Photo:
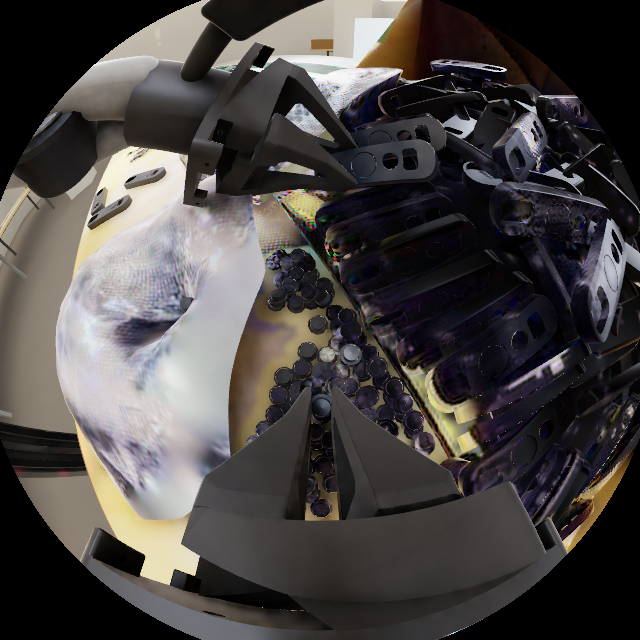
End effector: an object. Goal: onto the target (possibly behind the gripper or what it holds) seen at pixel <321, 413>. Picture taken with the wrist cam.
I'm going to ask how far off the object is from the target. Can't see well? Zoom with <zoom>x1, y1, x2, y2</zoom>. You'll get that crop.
<zoom>280, 370, 380, 470</zoom>
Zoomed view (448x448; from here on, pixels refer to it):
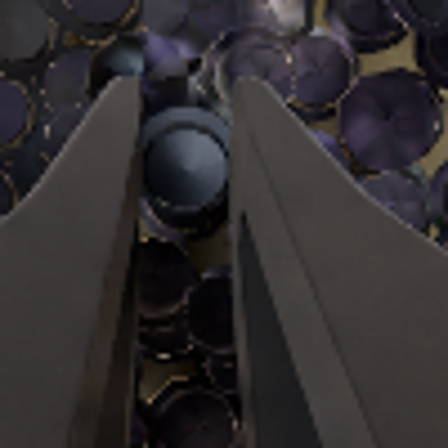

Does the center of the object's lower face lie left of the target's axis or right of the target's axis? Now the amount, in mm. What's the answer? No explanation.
Right, 0.1 mm

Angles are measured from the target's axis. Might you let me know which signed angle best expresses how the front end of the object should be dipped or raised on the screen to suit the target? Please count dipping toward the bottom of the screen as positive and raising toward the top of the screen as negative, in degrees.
+16°

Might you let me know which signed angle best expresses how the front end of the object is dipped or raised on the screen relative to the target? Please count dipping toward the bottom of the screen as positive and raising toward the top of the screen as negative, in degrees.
-16°

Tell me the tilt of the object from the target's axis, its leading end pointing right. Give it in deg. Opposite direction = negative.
-2

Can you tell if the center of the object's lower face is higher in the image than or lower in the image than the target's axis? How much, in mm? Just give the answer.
Higher, 4.2 mm
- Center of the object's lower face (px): (184, 159)
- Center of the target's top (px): (184, 194)
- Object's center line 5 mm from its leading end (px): (186, 169)
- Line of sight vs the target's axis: 0 degrees
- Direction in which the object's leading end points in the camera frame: [-0.03, 0.13, 0.99]
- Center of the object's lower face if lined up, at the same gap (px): (183, 194)
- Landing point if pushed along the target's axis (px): (185, 162)
